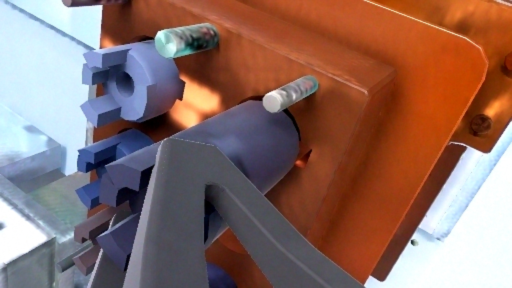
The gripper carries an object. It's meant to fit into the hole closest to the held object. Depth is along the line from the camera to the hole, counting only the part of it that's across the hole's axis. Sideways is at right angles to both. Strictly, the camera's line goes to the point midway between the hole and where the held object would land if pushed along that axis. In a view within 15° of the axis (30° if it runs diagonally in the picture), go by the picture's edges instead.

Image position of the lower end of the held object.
(261, 141)

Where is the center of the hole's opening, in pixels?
(268, 136)

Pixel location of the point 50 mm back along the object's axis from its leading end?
(170, 202)

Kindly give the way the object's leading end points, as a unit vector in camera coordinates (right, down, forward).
[0.46, -0.31, 0.83]

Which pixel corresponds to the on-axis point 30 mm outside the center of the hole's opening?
(219, 168)

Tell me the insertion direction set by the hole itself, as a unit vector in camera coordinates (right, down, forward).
[0.51, -0.33, 0.80]

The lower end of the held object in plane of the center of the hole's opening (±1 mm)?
No

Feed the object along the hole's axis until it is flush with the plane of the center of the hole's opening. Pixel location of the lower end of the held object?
(269, 135)

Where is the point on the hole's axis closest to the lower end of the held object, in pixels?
(260, 142)

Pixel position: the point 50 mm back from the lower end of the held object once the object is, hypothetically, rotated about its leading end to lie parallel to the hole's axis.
(161, 205)

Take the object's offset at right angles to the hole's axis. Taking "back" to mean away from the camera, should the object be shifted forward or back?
back

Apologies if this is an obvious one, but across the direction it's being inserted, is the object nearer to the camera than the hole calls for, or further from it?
nearer

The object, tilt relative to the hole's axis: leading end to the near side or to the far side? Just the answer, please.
Far side

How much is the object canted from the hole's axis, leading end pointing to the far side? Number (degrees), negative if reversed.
4
